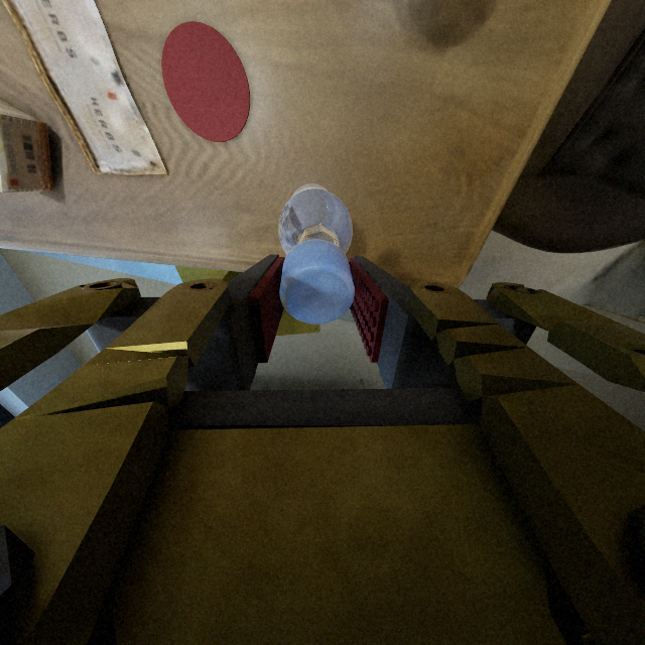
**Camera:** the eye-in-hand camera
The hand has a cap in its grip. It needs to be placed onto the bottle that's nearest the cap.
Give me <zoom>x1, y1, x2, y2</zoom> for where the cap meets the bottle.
<zoom>260, 200, 370, 310</zoom>
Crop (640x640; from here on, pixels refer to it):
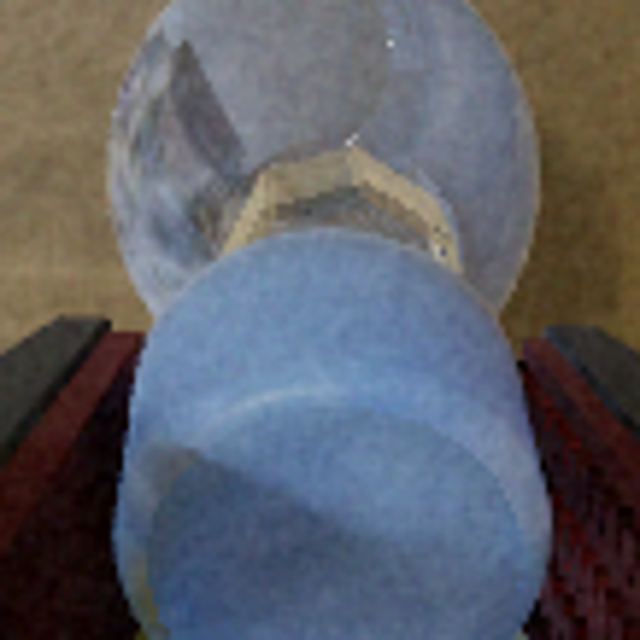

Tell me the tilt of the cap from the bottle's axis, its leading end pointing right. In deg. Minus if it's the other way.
+1

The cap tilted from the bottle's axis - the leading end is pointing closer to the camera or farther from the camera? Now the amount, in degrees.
closer, 9 deg

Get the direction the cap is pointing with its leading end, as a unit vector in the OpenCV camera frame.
[-0.04, -0.68, 0.73]

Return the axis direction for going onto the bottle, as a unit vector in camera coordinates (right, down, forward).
[-0.05, -0.56, 0.83]

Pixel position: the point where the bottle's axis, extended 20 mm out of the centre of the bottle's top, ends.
[354, 386]

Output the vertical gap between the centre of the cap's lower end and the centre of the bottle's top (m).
0.0267 m

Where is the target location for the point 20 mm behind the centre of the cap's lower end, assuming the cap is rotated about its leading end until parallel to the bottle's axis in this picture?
[335, 515]

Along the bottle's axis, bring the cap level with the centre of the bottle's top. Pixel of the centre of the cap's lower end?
[320, 318]
